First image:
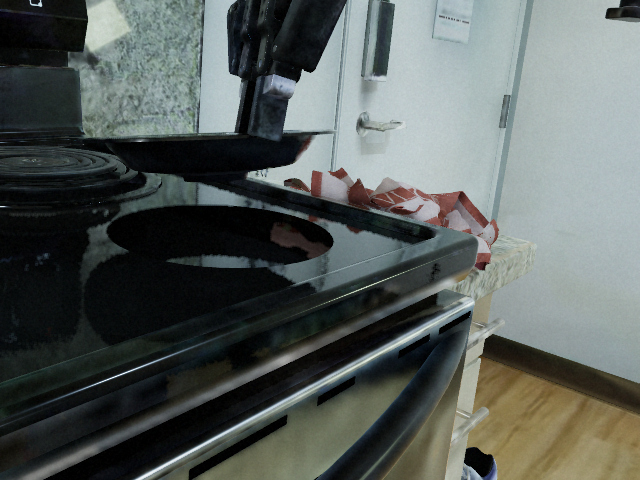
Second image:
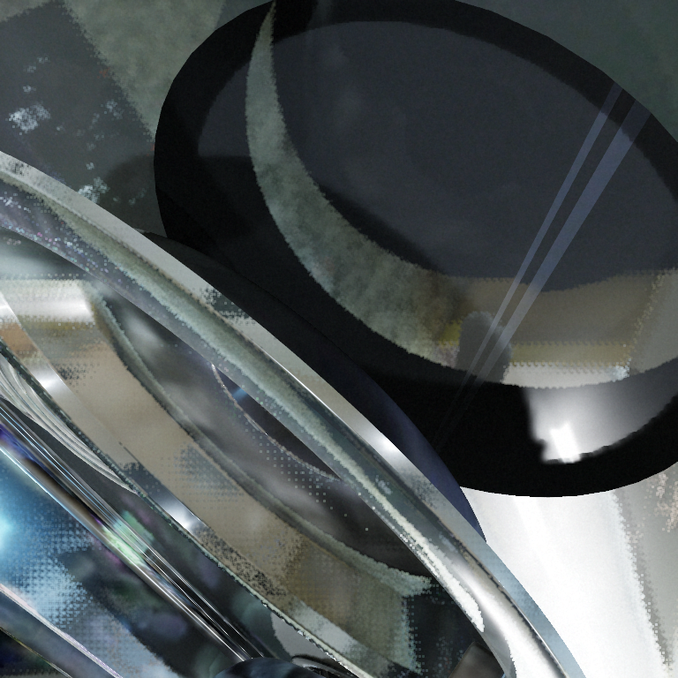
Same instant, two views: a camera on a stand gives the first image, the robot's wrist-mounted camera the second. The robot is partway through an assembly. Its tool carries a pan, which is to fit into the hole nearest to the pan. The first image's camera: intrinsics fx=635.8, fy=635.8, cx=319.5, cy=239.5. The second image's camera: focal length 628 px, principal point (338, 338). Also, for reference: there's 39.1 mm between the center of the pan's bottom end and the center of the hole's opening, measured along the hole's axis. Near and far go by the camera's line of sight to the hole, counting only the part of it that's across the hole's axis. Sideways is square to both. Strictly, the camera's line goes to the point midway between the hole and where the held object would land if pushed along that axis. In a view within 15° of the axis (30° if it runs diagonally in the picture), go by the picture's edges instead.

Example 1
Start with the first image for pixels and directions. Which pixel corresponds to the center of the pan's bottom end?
(216, 179)
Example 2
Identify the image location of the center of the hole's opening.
(223, 232)
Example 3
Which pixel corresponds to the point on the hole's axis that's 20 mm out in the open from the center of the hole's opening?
(224, 206)
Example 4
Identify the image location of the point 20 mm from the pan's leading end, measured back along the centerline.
(214, 153)
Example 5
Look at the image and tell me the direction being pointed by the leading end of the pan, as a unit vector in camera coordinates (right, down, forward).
[0.03, 0.98, 0.18]
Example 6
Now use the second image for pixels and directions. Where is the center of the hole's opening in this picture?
(398, 308)
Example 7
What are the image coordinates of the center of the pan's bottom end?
(295, 400)
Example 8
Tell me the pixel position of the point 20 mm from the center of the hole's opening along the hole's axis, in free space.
(367, 356)
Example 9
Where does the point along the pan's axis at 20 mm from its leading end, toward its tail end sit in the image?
(246, 456)
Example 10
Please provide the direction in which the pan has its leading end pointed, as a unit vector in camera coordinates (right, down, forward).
[0.59, -0.66, 0.46]
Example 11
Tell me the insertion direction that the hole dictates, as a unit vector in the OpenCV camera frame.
[0.48, -0.67, 0.57]
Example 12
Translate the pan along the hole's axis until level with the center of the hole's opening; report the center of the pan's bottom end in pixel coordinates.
(363, 306)
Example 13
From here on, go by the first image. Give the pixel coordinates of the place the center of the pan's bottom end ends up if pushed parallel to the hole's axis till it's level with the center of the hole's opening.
(213, 228)
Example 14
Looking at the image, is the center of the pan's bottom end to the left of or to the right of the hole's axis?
left
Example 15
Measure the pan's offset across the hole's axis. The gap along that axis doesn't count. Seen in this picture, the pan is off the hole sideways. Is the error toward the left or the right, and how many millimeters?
Toward the left, 7.2 mm
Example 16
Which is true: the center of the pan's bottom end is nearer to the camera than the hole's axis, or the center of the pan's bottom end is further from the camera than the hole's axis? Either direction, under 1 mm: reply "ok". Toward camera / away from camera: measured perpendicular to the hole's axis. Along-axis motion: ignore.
further
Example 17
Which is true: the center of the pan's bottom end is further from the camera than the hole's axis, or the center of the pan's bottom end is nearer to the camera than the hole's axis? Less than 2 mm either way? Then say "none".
further
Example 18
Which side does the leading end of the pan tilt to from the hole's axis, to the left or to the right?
right
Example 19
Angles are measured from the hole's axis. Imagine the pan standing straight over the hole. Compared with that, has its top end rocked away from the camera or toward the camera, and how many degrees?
Away from the camera, 6.5 degrees.
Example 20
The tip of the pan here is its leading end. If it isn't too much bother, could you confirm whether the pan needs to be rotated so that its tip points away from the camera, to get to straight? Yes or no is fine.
Yes
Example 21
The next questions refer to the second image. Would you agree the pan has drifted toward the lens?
No
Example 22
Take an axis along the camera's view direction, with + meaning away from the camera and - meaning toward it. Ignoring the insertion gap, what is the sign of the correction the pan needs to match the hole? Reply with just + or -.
-
